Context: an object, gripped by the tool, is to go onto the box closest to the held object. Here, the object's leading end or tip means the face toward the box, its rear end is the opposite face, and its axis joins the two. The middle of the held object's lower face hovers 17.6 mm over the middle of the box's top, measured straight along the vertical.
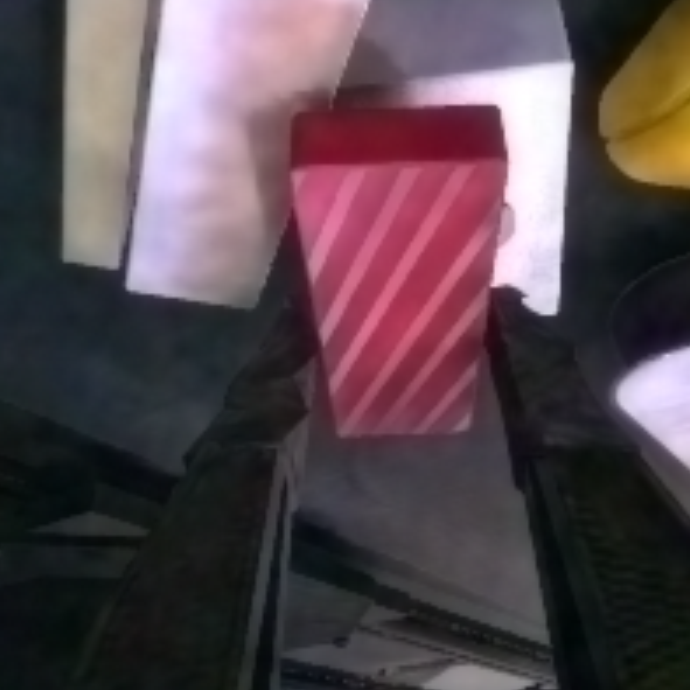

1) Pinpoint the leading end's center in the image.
(399, 281)

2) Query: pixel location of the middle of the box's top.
(462, 228)

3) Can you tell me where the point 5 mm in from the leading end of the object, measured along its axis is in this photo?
(400, 309)

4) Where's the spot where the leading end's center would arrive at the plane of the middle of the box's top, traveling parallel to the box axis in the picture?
(395, 193)

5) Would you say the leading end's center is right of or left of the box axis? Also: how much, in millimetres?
left, 11 mm

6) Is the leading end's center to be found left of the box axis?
yes

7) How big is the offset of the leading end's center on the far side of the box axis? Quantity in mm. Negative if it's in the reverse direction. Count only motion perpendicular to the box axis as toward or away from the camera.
-11

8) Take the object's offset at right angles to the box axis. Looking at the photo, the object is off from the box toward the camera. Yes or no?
Yes
